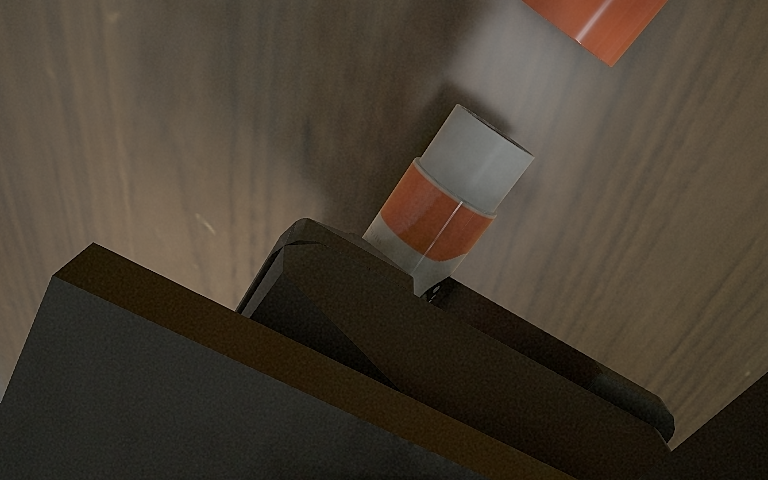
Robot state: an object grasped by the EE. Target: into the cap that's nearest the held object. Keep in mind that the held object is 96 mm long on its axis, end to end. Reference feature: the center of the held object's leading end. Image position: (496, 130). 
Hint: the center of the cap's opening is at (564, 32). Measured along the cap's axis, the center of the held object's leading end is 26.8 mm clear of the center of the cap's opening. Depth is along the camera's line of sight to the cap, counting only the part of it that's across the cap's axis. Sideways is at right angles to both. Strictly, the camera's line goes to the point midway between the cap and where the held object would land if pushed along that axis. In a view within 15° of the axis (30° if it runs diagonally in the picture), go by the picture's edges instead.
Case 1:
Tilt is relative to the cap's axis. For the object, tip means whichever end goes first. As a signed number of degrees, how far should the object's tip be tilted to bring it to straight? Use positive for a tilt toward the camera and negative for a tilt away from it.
+10.2°
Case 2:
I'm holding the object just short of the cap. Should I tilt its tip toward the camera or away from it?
Toward the camera.
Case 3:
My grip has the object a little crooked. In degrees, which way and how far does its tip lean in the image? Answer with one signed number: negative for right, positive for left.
2.7°
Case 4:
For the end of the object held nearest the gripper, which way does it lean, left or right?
right
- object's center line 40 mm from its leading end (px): (410, 249)
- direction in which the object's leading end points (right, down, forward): [0.53, -0.78, -0.33]
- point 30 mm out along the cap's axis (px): (485, 134)
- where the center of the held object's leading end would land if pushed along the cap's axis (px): (569, 36)
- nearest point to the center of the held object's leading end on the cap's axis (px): (492, 125)
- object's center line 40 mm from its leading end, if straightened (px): (411, 238)
